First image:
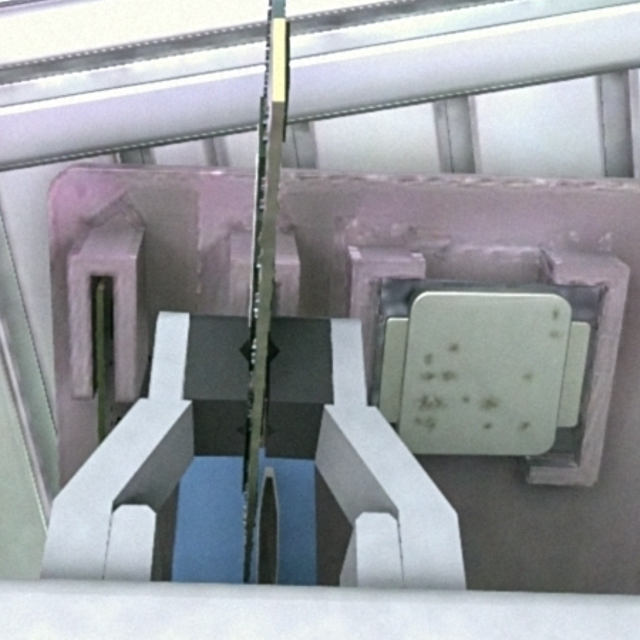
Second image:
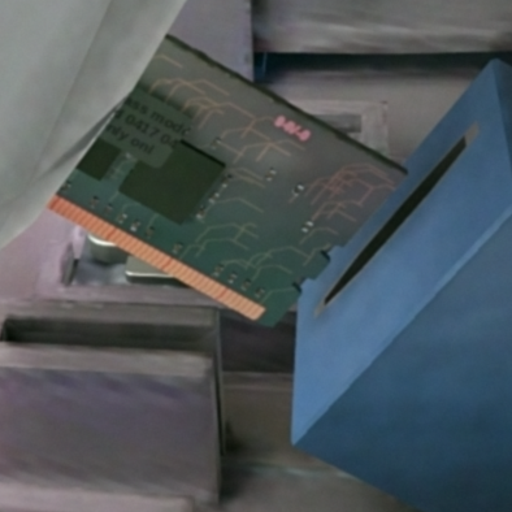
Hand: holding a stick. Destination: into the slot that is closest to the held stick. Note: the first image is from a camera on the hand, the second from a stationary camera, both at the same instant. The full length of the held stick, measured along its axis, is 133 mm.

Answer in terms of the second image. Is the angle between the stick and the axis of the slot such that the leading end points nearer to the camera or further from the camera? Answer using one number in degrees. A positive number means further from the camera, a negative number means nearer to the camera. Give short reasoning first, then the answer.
Leading end at [336, 253]
30 mm back along its center line: [134, 142]
If it were straight, that would be at [131, 146]
The difference has a component of 0.1 px nearer to the camera
At about 1.24 px/mm, that's 0.1 / 1.24 = 0.1 mm
Its back end leans asin(0.1 / 30) = 0° that way
Answer: 0
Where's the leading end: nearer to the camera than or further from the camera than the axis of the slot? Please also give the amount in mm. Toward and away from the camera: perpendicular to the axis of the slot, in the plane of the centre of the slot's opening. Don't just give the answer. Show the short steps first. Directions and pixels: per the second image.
The second image: leading end at [336, 253], slot at [391, 226]
The first image: leading end at [248, 512], slot at [267, 543]
Let g be the gap along the axis, d the offset away from the second image's camera, and s the offset downward in the second image
s ≈ 6.4 mm
In the second image it looks 4.3 mm out along the axis: 0.94 g + 0.35 d - 0.01 s = 4.3
In the first image it looks -4.8 mm across the axis (right is positive): 0.82 d - 0.58 s = -4.8
Solving: g = 5.1 mm, d = -1.3 mm
Answer: 1.3 mm nearer
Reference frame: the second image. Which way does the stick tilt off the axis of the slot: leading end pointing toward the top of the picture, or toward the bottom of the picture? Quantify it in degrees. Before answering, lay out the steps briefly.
Leading end at [336, 253]
30 mm back along its center line: [134, 142]
If it were straight, that would be at [131, 146]
The difference has a component of 5.1 px toward the top of the picture
At about 7.93 px/mm, that's 5.1 / 7.93 = 0.6 mm
Its back end leans asin(0.6 / 30) = 1° that way, so its leading end points toward the bottom of the picture
Answer: 1° down
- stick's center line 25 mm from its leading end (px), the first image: [251, 459]
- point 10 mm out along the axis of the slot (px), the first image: [269, 524]
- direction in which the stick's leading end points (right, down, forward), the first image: [-0.05, 0.64, 0.76]
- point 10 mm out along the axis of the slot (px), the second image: [324, 191]
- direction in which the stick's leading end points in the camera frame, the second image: [0.87, 0.48, 0.11]
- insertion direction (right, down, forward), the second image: [0.88, 0.46, 0.10]
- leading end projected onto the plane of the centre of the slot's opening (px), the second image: [370, 271]
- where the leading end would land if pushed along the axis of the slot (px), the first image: [247, 522]
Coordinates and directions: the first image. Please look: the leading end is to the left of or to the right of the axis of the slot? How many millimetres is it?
4.6 mm left
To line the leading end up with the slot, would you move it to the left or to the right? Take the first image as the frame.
right
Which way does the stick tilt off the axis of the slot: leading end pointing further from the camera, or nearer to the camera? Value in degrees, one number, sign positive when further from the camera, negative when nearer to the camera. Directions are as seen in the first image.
1
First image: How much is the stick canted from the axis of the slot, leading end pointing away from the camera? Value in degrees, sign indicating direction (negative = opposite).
1
